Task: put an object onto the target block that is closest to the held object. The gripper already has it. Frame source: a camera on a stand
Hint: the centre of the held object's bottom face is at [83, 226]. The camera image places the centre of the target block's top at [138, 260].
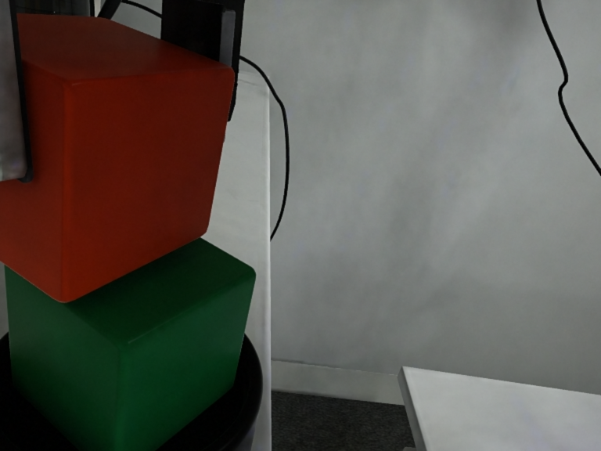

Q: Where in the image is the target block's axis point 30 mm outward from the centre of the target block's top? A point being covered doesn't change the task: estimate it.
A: [145, 162]

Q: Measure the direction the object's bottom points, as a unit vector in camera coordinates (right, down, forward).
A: [-0.23, 0.85, 0.47]

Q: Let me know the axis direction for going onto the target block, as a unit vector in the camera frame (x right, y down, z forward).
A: [-0.21, 0.87, 0.45]

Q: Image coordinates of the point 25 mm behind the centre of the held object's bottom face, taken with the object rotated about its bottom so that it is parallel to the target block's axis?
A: [83, 140]

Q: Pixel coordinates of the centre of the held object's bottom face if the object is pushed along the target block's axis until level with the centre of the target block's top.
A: [82, 247]

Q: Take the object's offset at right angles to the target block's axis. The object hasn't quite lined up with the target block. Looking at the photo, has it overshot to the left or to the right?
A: It has overshot to the left.

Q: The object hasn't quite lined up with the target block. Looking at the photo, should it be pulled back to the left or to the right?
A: It should be pulled back to the right.

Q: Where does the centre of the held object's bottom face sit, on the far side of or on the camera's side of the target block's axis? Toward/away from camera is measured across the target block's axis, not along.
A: Far side

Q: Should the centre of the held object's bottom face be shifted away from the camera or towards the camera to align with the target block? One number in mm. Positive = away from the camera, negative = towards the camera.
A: -7

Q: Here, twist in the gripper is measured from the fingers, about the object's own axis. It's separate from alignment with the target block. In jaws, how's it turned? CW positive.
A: -7°

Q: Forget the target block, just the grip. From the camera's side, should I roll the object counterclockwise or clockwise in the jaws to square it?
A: clockwise

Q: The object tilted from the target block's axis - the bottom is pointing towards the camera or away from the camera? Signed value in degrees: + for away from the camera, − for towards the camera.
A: 2

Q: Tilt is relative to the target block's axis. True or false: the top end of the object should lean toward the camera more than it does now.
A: False

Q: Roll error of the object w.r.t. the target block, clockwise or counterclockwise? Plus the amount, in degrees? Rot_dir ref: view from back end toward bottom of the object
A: 4° counterclockwise

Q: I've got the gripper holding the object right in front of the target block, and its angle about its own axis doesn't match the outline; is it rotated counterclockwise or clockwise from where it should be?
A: It's rotated 4° counterclockwise from where it should be.
